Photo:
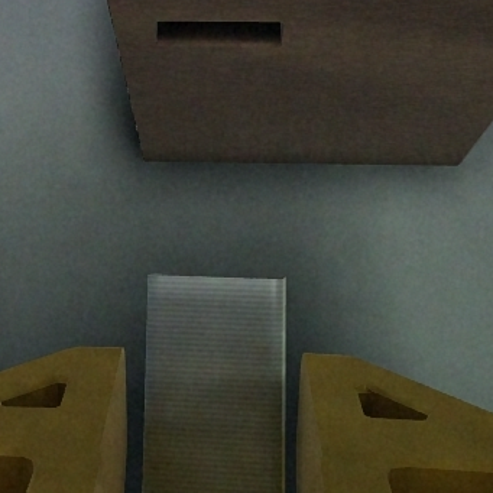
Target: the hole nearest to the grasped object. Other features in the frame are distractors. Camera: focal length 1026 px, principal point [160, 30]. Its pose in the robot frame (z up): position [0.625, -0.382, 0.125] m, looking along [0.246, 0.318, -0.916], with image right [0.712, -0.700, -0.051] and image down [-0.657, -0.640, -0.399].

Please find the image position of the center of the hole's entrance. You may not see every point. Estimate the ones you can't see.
[218, 34]
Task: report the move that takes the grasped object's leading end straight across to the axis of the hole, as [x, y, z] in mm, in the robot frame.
[0.0, 0.0, 0.5]
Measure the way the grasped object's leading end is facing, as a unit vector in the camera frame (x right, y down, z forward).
[0.03, -0.98, 0.20]
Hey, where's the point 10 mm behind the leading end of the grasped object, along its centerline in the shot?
[215, 384]
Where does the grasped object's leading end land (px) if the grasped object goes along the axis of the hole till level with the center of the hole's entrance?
[218, 36]
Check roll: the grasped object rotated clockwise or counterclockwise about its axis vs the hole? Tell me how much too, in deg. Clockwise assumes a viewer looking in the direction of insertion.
7° counterclockwise
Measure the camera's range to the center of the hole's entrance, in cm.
10.9 cm
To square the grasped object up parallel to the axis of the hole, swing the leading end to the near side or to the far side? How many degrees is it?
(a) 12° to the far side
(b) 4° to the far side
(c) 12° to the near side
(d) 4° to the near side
a
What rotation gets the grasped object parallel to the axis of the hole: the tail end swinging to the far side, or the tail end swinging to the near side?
Near side
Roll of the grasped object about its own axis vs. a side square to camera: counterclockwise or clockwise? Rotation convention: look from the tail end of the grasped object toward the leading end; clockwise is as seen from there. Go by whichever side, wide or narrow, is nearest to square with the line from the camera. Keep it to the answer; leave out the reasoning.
Counterclockwise
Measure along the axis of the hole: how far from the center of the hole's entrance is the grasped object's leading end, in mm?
25.2 mm
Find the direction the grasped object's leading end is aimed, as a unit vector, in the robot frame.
[0.71, 0.67, 0.21]
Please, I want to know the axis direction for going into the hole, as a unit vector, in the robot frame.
[0.72, 0.69, 0.00]
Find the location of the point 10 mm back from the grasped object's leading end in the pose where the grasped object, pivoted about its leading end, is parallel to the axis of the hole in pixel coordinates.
[216, 385]
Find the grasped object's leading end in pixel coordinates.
[217, 276]
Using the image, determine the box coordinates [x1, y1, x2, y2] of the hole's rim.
[152, 21, 284, 47]
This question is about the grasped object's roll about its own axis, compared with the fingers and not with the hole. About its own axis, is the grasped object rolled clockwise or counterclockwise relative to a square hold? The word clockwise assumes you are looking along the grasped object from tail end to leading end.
Counterclockwise
